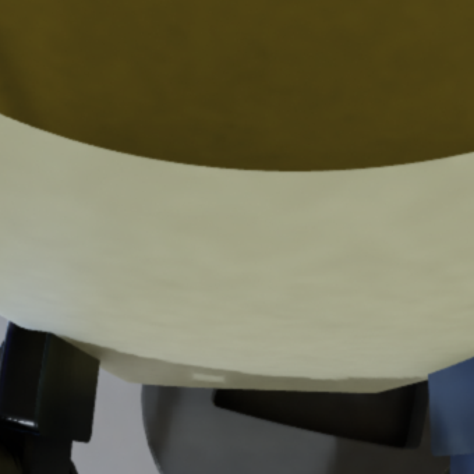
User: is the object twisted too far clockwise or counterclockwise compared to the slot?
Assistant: counterclockwise
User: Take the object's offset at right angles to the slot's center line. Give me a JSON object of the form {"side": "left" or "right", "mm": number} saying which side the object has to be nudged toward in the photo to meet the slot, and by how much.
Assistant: {"side": "right", "mm": 24.7}
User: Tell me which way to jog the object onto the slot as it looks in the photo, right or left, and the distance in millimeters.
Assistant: Right, 24.7 millimeters
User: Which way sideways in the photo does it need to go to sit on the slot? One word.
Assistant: right
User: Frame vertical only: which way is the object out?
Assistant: Toward the top
